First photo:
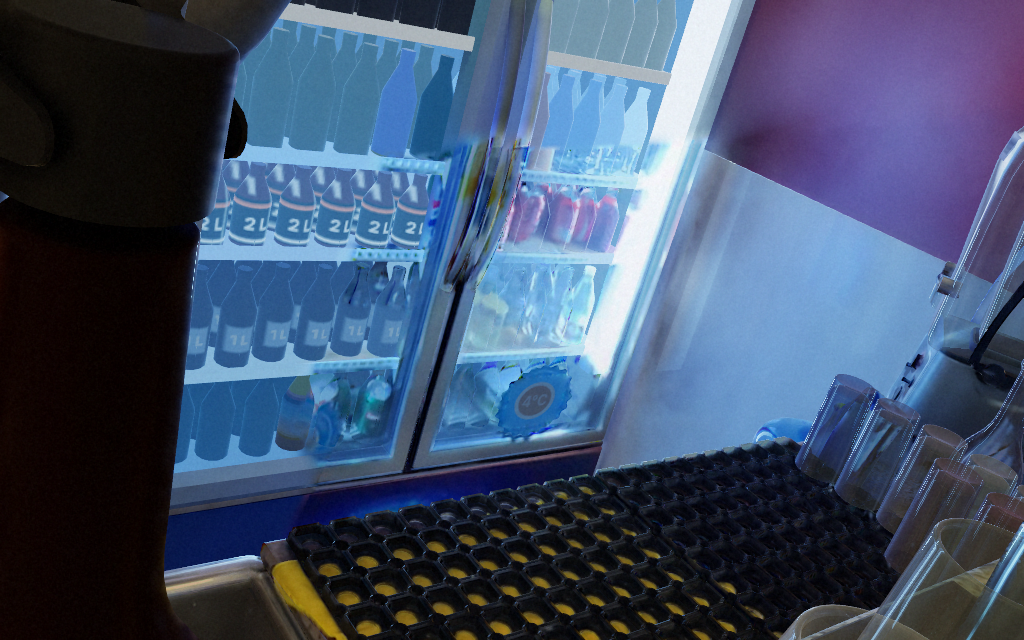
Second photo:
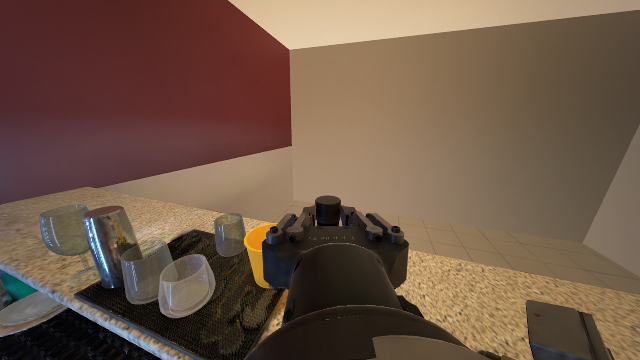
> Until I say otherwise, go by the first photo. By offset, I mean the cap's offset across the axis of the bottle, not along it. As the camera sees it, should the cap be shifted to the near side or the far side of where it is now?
the near side
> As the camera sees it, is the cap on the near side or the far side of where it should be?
the far side
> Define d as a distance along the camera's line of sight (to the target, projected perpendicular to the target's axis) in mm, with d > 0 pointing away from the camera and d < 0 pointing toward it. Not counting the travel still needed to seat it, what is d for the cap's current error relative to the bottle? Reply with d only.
1
